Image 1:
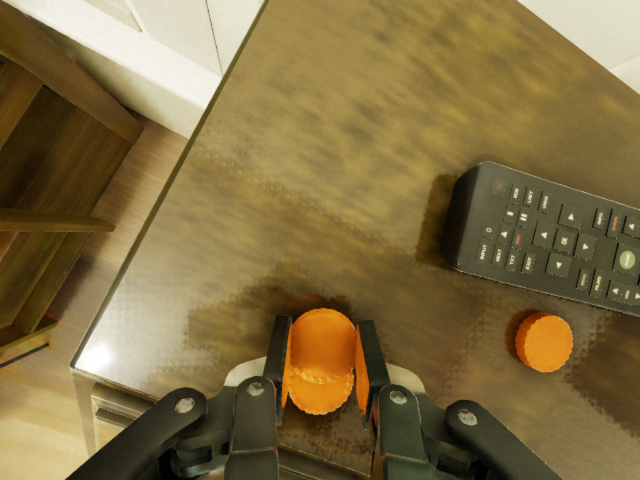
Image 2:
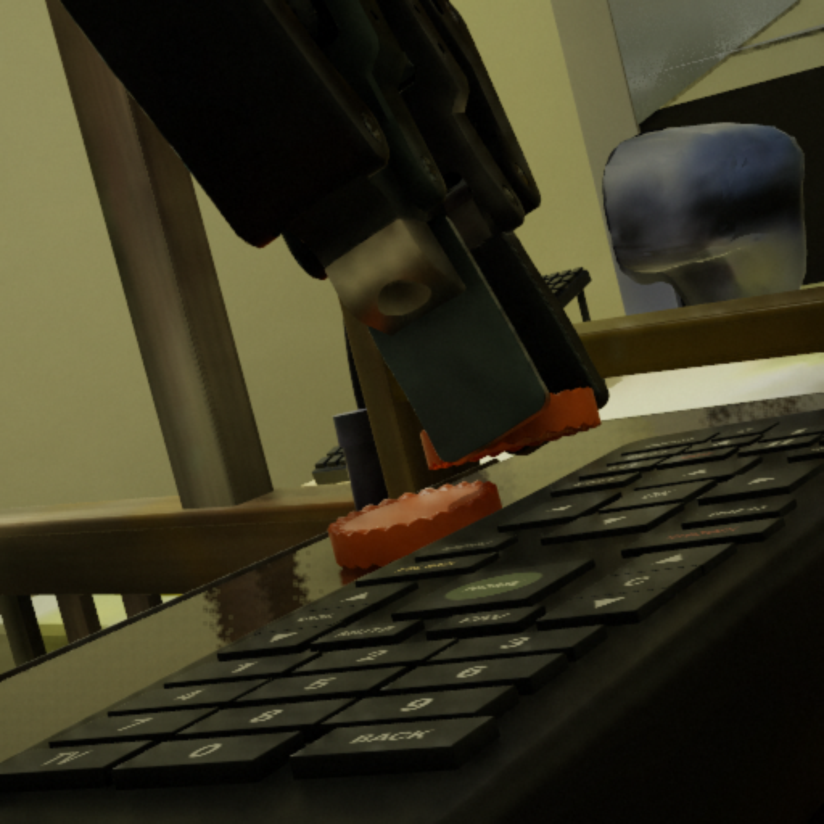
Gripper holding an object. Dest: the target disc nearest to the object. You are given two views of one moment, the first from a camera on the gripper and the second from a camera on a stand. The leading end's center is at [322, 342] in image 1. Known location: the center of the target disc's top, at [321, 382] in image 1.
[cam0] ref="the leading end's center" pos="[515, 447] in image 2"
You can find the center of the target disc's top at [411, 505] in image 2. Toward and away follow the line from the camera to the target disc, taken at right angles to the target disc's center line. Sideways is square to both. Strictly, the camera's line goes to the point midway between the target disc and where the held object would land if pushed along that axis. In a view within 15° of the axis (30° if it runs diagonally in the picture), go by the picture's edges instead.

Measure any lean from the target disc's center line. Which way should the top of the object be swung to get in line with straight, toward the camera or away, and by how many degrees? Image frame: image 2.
Toward the camera, 11.0°
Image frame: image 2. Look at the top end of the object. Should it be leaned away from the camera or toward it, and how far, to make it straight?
Toward the camera, 11.0 degrees
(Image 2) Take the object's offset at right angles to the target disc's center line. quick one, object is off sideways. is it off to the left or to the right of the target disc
to the right
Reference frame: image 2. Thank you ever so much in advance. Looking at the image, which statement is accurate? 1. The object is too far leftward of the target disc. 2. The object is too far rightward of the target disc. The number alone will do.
2
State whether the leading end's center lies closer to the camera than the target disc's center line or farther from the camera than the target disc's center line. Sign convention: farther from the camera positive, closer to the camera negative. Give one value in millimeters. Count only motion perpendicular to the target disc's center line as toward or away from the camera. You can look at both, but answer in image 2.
-5.6
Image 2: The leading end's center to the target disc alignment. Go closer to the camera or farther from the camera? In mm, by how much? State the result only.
5.6 mm farther
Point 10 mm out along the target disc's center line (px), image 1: [325, 392]
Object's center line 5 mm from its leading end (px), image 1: [322, 347]
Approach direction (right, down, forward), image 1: [-0.19, -0.03, 0.98]
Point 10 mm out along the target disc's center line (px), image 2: [397, 453]
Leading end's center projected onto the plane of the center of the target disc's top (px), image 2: [524, 481]
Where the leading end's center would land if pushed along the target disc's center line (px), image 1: [320, 337]
